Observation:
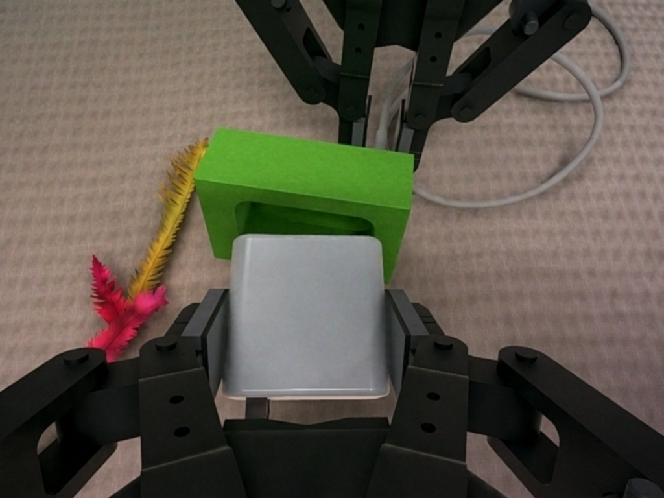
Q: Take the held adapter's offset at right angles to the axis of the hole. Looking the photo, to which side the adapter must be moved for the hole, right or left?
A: Left
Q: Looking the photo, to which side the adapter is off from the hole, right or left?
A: Right
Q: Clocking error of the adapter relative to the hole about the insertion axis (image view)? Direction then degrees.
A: CW 1.6 deg
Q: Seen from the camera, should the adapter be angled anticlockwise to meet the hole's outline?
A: Yes
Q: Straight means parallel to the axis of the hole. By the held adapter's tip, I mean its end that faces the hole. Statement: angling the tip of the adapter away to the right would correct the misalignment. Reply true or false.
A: true
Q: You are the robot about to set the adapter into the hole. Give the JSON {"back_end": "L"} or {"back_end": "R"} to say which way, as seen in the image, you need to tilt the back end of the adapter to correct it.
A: {"back_end": "L"}
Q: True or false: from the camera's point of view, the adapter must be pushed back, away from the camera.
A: True
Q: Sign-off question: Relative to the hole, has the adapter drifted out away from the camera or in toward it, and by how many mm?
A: In toward the camera, 5 mm
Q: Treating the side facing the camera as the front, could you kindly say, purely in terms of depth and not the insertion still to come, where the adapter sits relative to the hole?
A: In front of it
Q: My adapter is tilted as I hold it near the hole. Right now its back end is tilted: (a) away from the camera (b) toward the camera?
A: a
